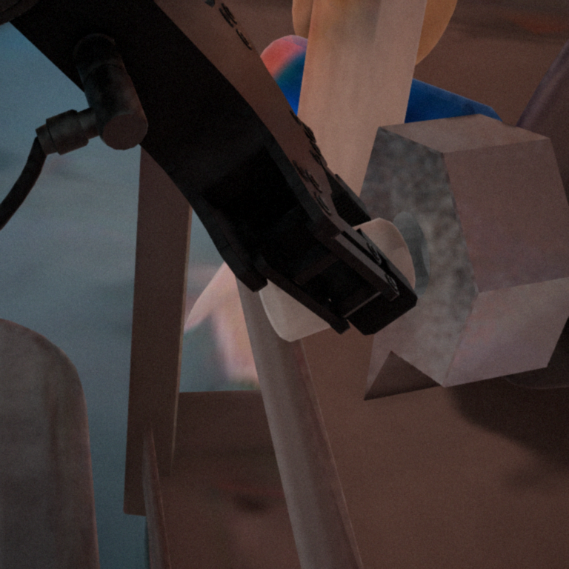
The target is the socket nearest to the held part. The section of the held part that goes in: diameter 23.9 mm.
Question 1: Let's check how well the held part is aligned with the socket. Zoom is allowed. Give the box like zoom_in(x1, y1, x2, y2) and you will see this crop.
zoom_in(240, 120, 490, 370)
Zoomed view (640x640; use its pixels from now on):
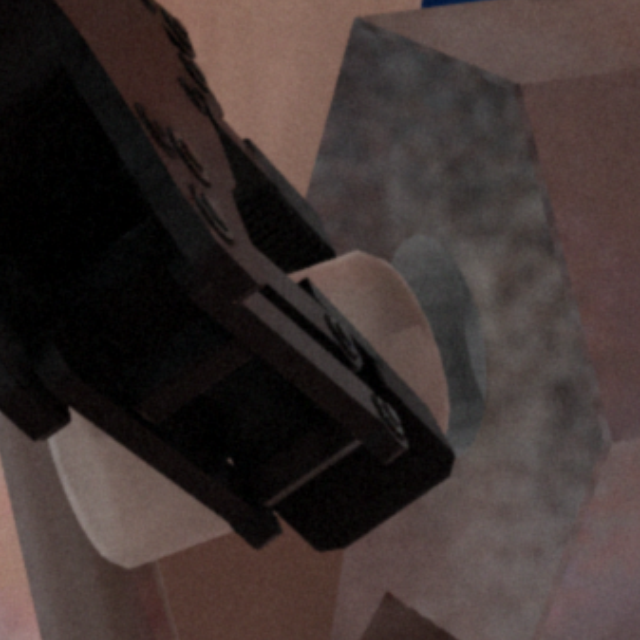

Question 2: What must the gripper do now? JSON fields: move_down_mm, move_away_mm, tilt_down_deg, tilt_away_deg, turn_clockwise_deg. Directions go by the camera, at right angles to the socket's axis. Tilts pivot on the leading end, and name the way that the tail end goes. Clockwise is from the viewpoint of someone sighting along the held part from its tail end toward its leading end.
{"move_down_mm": 0.1, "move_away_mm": 0.6, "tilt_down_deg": -10, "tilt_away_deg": -5, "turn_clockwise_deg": 0}

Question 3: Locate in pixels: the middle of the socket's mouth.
(433, 347)

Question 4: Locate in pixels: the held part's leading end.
(402, 351)

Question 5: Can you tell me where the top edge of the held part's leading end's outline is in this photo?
(367, 246)

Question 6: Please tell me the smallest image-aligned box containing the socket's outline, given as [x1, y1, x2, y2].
[382, 235, 486, 457]

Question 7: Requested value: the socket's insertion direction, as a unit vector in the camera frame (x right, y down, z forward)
[0.92, -0.15, 0.36]

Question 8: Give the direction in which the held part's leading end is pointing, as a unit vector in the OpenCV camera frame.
[0.91, -0.32, 0.27]

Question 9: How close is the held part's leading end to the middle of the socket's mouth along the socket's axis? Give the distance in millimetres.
4.1 mm

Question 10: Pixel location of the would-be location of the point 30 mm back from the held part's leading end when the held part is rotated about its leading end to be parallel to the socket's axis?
(149, 392)

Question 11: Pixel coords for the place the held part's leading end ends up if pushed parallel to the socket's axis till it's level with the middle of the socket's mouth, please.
(435, 345)

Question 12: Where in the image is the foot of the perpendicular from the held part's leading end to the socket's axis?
(400, 352)
